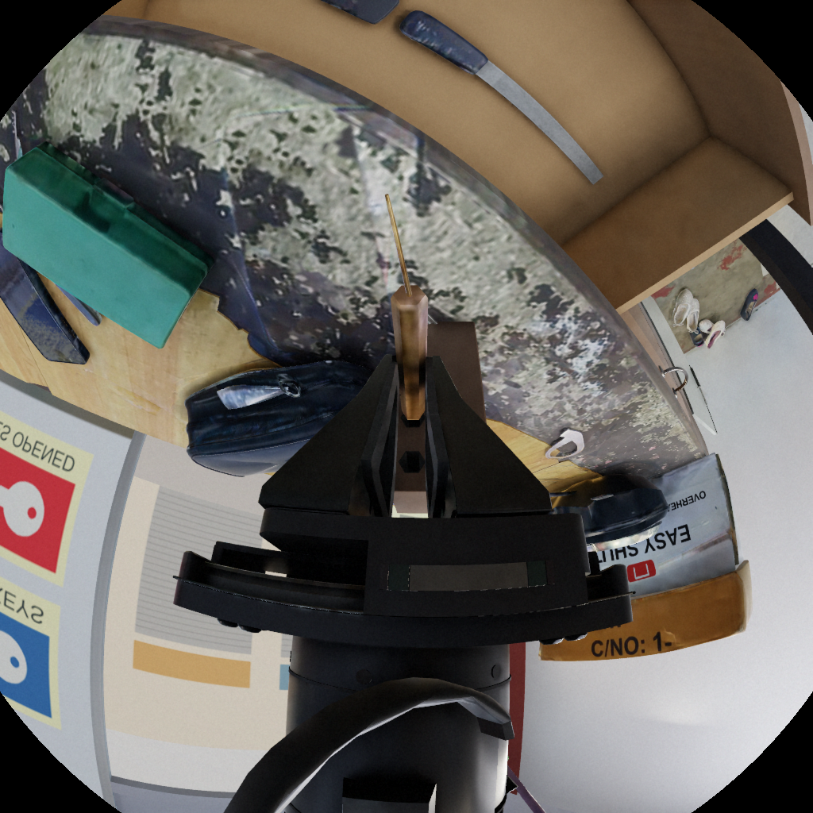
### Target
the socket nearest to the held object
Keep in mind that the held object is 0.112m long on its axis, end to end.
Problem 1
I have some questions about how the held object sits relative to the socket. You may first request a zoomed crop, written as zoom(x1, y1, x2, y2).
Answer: zoom(350, 340, 480, 470)
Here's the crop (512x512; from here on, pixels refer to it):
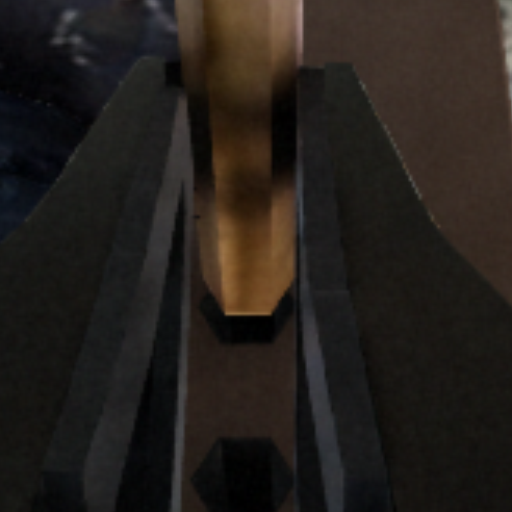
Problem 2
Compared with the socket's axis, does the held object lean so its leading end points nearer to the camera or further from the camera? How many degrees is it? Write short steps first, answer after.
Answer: Leading end at (248, 283)
50 mm back along its center line: (236, 43)
If it were straight, that would be at (226, 9)
The difference has a component of 32.6 px nearer to the camera
At about 8.06 px/mm, that's 32.6 / 8.06 = 4.0 mm
Its rear end leans asin(4.0 / 50) = 5° that way, so its leading end points further from the camera
=> further, 5°
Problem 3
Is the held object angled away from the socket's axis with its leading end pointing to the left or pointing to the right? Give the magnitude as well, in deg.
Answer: left, 1°
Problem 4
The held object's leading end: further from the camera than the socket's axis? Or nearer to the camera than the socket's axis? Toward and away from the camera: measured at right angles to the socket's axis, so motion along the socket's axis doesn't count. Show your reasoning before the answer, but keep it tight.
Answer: Leading end at (248, 283), socket at (247, 306)
Gap along the axis ≈ 9.9 mm
Pushed straight in, it lands at (251, 322)
Its miss has a component of 16.3 px nearer to the camera
Scale that way ≈ 6.68 px/mm
Offset = 16.3 / 6.68 = 2.4 mm
=> nearer
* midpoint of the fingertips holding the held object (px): (243, 100)
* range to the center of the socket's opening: 17.6 cm
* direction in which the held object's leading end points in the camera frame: [0.04, 0.45, 0.89]
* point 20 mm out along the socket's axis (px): (240, 222)
